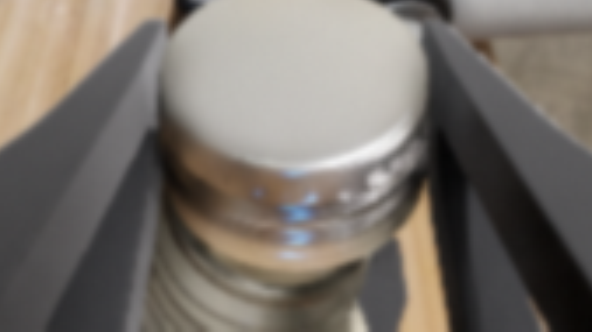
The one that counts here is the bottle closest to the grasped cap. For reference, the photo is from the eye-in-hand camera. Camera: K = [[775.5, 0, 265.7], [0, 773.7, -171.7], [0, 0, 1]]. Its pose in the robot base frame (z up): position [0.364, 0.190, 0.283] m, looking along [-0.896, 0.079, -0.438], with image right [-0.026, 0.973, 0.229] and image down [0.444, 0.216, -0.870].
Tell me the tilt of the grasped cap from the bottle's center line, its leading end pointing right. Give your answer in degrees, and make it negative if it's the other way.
14
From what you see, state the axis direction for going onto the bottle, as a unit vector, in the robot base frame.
[0.00, 0.00, -1.00]
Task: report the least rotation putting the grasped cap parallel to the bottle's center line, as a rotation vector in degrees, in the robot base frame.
[-14, 1, 0]
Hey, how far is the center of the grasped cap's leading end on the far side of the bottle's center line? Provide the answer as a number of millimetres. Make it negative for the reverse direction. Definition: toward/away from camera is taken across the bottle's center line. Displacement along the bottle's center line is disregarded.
-0.3
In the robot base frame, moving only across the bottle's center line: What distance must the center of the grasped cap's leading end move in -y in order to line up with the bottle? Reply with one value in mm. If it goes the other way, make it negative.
0.7
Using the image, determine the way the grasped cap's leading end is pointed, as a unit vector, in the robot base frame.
[0.02, 0.24, -0.97]
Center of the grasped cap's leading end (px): (293, 147)
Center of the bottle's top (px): (272, 190)
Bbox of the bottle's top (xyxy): [165, 105, 377, 298]
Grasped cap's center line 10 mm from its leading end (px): (293, 96)
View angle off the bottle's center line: 40 deg
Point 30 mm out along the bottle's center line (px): (323, 44)
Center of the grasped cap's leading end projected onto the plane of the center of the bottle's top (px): (277, 193)
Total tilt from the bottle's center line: 14 deg
